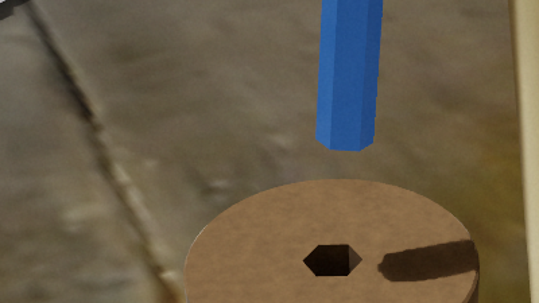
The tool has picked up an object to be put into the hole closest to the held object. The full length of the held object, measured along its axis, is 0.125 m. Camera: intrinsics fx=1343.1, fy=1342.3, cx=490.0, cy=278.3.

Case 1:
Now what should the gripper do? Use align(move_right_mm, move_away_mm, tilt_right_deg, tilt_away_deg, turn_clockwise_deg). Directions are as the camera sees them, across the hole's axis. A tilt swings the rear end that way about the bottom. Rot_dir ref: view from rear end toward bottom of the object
align(-2.9, 1.1, -5, -10, 0)
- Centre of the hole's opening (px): (332, 260)
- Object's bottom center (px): (344, 140)
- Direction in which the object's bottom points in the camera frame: [-0.10, 0.88, 0.47]
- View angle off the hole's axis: 52.4°
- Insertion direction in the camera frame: [-0.03, 0.78, 0.62]
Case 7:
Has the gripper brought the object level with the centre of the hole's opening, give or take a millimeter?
No
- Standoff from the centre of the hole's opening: 25.3 mm
